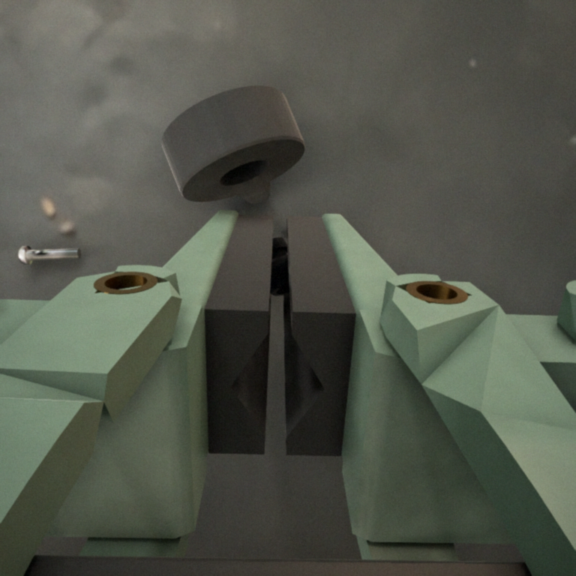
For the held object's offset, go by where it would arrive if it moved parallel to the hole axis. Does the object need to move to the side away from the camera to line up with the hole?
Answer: Yes
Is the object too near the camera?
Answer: Yes
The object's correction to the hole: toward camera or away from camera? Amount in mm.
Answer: Away from camera, 1.6 mm.
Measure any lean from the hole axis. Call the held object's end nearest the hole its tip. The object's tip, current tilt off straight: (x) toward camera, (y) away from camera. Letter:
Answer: y
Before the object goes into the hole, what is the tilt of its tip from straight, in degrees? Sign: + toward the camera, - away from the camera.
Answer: -13°
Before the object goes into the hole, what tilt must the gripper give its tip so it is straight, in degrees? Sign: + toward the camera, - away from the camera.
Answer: +13°
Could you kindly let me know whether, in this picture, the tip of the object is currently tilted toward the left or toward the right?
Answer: The tip is tilted toward the right.
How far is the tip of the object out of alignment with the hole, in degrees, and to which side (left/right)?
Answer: 3 degrees, right
